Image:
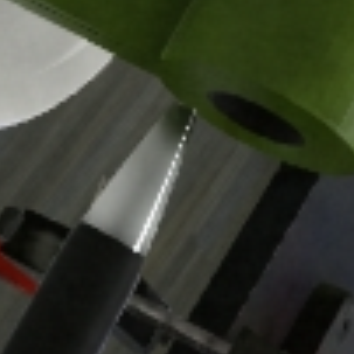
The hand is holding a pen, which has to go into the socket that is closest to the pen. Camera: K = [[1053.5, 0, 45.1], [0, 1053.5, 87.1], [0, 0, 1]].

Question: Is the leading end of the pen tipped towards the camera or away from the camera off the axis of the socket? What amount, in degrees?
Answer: towards, 4°

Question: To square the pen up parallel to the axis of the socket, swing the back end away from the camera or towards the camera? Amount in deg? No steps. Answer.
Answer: towards, 4°

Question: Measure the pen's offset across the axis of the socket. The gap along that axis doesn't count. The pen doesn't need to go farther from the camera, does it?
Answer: No, it doesn't.

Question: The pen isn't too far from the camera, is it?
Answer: Yes, it is.

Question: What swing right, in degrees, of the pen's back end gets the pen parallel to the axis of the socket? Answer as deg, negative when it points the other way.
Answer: 0
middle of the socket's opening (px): (254, 118)
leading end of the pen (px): (185, 108)
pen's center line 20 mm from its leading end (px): (108, 246)
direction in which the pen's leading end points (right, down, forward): [0.50, -0.86, 0.13]
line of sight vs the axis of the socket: 75°
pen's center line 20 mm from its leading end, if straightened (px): (108, 245)
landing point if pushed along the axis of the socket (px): (191, 97)
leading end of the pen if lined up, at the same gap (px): (248, 130)
